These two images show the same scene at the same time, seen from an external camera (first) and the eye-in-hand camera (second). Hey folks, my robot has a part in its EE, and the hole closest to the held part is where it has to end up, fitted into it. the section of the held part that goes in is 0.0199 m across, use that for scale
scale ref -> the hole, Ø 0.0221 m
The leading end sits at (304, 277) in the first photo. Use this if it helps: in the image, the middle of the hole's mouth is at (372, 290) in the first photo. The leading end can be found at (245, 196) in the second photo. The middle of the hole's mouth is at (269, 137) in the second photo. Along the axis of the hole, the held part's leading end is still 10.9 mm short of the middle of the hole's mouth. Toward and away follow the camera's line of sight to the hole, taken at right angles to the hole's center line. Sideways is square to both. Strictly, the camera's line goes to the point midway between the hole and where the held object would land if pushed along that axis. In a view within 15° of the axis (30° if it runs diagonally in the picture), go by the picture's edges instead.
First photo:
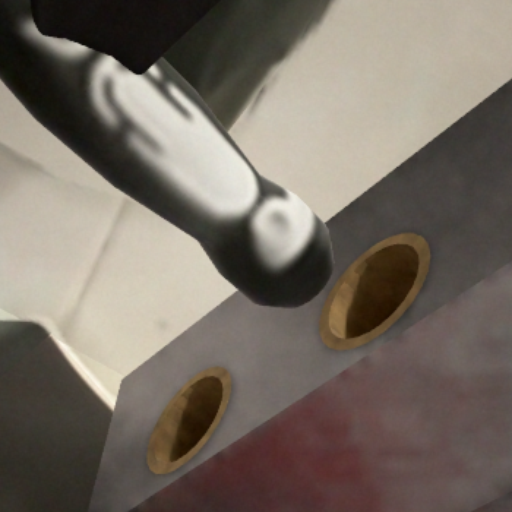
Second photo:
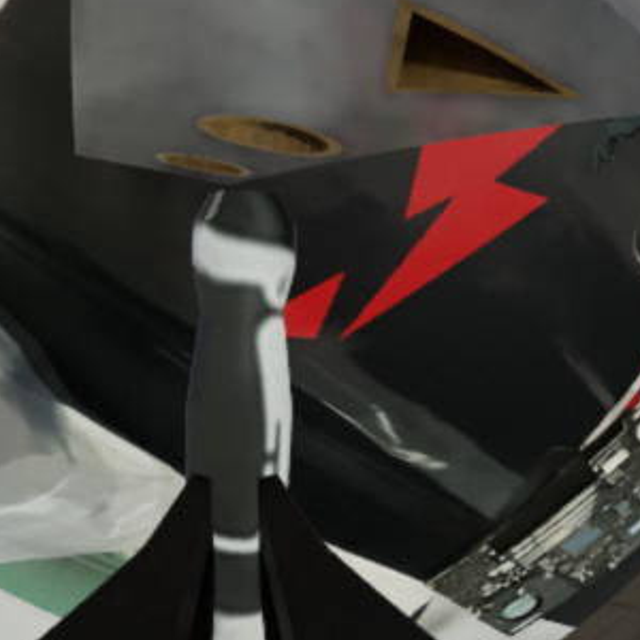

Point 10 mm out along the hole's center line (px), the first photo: (336, 259)
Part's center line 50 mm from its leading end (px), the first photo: (116, 103)
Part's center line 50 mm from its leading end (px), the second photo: (237, 448)
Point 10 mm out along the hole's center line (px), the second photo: (259, 189)
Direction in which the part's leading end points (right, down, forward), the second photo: [0.03, -1.00, -0.03]
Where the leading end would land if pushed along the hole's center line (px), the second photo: (256, 142)
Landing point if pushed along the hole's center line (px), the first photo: (342, 310)

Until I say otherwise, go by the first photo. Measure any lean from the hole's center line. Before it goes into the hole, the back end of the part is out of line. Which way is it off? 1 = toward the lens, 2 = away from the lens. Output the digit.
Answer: 1

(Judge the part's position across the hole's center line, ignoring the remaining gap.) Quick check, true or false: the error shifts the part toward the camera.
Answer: False

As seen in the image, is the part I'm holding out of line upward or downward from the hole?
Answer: downward

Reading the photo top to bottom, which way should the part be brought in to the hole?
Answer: Toward the top

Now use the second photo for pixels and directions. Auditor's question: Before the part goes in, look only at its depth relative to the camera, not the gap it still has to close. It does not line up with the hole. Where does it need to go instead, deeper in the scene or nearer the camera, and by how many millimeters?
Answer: Nearer the camera, 7.0 mm

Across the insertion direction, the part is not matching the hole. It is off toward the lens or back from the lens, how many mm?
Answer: Back from the lens, 7.0 mm.

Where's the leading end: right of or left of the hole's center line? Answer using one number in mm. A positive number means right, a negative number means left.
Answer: -2.2

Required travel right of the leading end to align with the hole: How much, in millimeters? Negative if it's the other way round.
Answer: +2.2

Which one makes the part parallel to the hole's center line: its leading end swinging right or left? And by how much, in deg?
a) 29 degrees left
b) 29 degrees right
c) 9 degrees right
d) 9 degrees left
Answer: c

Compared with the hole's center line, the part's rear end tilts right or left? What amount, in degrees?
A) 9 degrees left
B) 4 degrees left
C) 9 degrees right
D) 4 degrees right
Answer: C
